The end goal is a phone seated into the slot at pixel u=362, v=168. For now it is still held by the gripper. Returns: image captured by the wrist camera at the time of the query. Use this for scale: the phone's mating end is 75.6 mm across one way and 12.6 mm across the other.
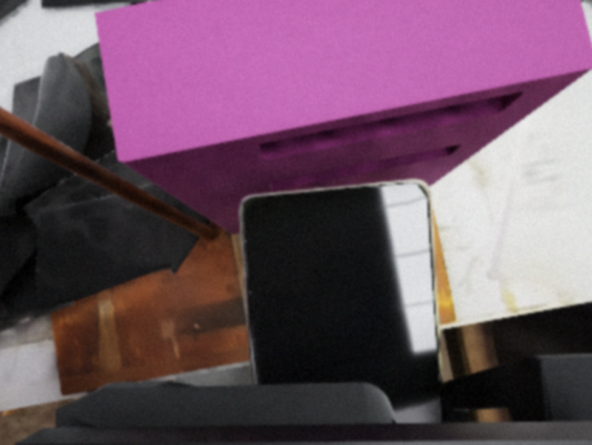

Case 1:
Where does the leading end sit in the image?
[329, 187]
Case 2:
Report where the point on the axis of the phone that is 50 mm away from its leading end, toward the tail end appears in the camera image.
[338, 310]
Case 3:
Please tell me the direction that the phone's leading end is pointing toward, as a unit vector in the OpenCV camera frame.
[-0.08, -1.00, -0.03]
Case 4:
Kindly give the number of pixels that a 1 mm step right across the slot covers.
2.5
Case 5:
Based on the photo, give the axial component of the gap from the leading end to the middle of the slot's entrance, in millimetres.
5.5 mm
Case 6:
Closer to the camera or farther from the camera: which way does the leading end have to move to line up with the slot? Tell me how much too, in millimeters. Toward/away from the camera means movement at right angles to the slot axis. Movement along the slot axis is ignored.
Hard to tell from this view: somewhere between 0.0 mm and 10.0 mm farther. A closer look or another angle would help.
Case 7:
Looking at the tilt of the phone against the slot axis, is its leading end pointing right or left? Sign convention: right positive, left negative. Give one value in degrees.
7.3
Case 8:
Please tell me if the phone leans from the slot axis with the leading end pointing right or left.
Right
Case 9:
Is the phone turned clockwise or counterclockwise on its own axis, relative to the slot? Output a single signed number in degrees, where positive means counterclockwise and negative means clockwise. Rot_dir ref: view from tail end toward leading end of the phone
6.9
